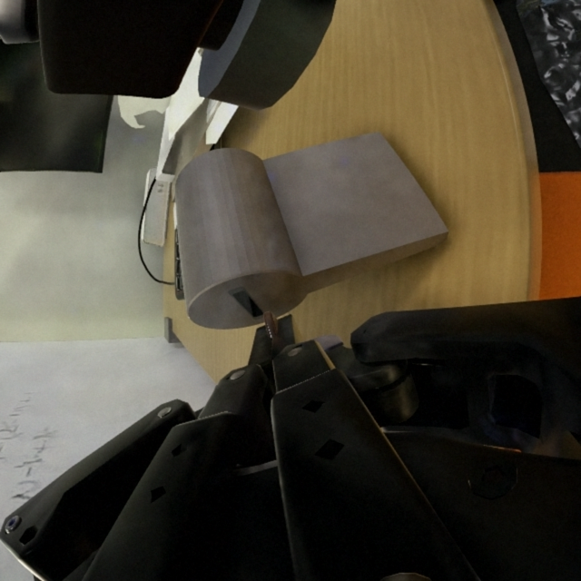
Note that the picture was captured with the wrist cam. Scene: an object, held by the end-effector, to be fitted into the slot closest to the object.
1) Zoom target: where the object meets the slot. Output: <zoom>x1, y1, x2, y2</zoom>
<zoom>220, 240, 320, 340</zoom>
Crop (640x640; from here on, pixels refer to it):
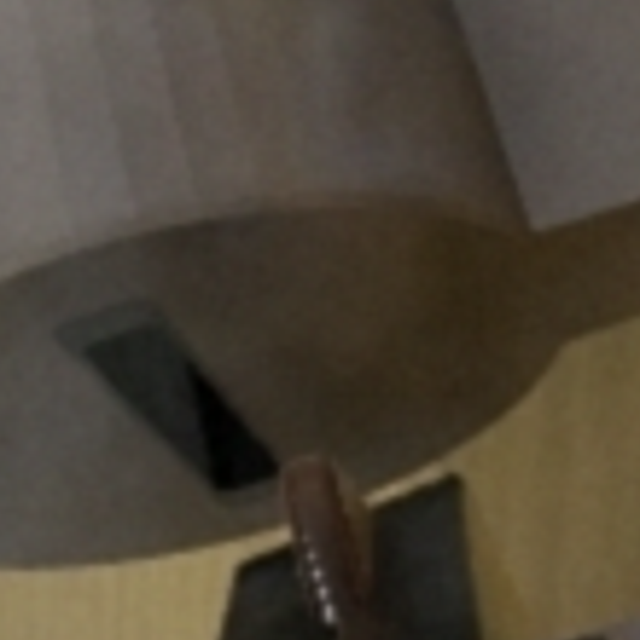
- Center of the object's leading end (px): x=342, y=506
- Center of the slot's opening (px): x=191, y=417
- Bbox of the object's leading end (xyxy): [274, 441, 399, 560]
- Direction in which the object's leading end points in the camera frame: [-0.28, -0.87, 0.42]
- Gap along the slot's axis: 6.4 mm
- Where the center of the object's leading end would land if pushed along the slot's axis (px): x=314, y=406

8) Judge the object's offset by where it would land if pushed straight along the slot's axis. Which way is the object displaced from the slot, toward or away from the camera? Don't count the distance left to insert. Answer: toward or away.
away

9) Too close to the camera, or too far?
Too far.
